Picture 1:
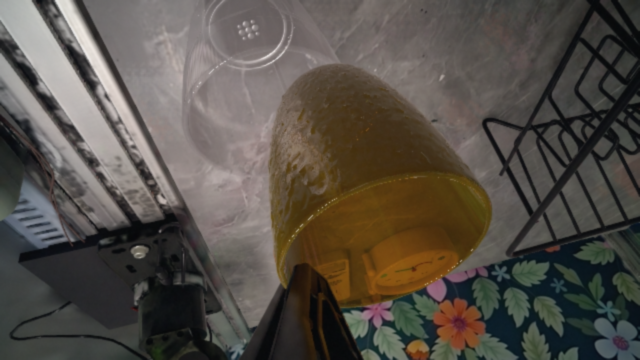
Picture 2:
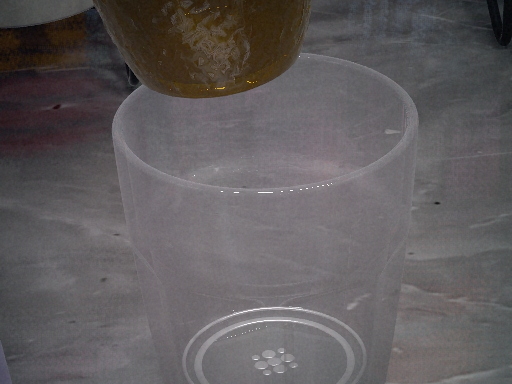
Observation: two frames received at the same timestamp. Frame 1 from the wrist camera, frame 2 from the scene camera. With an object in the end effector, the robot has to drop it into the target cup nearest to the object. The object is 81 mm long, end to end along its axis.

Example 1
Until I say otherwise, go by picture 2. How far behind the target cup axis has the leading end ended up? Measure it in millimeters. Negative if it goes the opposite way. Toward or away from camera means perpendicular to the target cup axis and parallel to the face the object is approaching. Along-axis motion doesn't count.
24.7
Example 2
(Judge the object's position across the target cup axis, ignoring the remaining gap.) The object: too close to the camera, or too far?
Too far
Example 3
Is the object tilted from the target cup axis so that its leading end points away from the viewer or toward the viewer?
away
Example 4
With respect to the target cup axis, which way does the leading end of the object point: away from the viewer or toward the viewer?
away
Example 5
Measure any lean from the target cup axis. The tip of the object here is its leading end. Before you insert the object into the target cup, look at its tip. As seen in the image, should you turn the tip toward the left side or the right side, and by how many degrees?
The left side, 6 degrees
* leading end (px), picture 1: x=329, y=109
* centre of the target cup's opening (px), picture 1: x=273, y=122
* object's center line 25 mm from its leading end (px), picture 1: x=343, y=143
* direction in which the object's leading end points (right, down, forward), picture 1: [-0.22, -0.70, 0.68]
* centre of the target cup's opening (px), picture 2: x=264, y=116
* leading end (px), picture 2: x=218, y=56
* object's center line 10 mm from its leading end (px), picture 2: x=212, y=25
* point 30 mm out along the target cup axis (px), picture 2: x=260, y=15
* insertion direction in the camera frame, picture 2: [0.04, 0.87, 0.50]
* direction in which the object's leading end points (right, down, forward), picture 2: [0.14, 0.83, 0.54]
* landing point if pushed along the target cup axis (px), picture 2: x=219, y=78
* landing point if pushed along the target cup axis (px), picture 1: x=326, y=99
